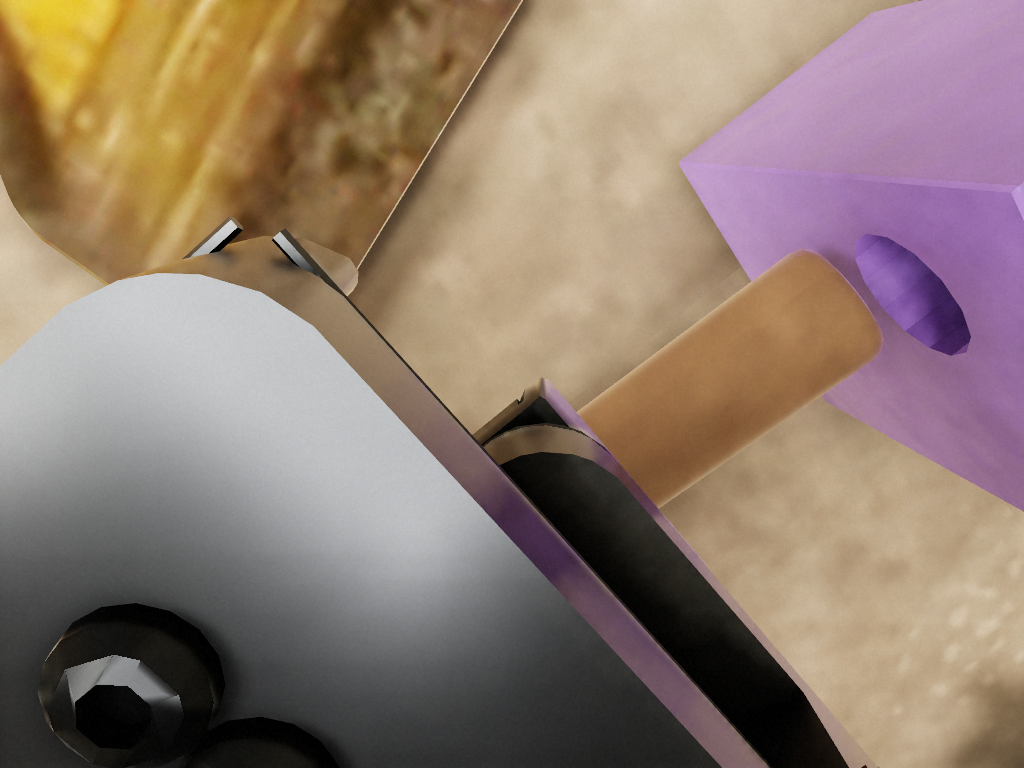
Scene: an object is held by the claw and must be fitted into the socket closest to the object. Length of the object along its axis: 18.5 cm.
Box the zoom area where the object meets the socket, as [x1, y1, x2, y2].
[484, 80, 1024, 620]
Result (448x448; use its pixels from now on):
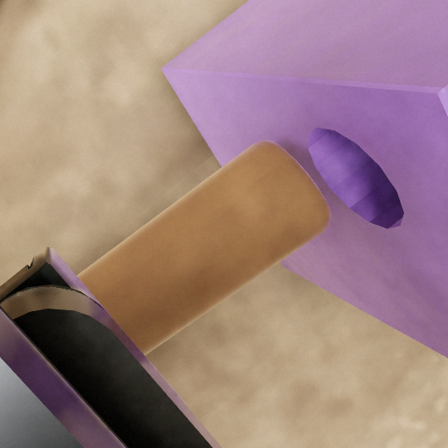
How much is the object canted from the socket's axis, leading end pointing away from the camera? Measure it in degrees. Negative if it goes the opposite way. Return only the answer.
-11
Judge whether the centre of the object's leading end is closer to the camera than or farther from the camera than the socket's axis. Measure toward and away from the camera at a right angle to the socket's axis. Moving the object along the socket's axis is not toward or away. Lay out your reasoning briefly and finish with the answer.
Leading end at (302,176), socket at (352,178)
Gap along the axis ≈ 3.6 mm
Pushed straight in, it lands at (319,163)
Its miss has a component of 14.7 px farther from the camera
Scale that way ≈ 2.46 px/mm
Offset = 14.7 / 2.46 = 6.0 mm
Answer: Farther
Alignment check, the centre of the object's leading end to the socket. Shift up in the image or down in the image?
Down
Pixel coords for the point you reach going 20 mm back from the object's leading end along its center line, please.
(203,246)
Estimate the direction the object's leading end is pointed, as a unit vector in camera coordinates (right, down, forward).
[0.78, -0.59, -0.22]
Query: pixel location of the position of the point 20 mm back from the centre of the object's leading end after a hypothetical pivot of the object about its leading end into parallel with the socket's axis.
(207,249)
